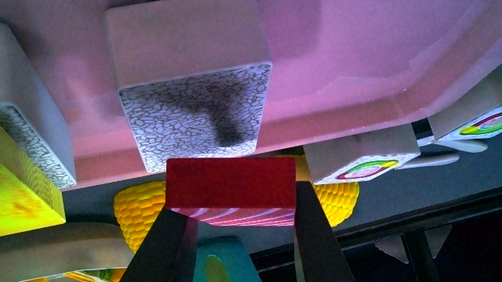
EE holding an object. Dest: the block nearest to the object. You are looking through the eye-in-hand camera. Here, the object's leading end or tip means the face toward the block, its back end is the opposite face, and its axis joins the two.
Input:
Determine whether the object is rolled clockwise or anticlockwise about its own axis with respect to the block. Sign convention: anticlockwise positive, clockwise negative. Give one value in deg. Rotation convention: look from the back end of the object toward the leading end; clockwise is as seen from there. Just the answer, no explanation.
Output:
+8
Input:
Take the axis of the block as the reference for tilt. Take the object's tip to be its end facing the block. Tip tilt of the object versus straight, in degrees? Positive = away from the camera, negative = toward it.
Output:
-8°
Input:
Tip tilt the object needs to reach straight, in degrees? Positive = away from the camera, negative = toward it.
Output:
+8°
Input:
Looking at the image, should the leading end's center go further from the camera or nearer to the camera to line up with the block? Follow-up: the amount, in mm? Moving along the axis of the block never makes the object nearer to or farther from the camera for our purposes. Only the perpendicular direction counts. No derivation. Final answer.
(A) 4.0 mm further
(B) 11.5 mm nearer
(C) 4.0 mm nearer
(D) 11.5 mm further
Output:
D
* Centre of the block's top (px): (199, 128)
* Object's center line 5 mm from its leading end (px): (244, 200)
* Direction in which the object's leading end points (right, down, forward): [0.01, -0.98, 0.18]
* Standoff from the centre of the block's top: 20.6 mm
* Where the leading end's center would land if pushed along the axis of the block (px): (227, 106)
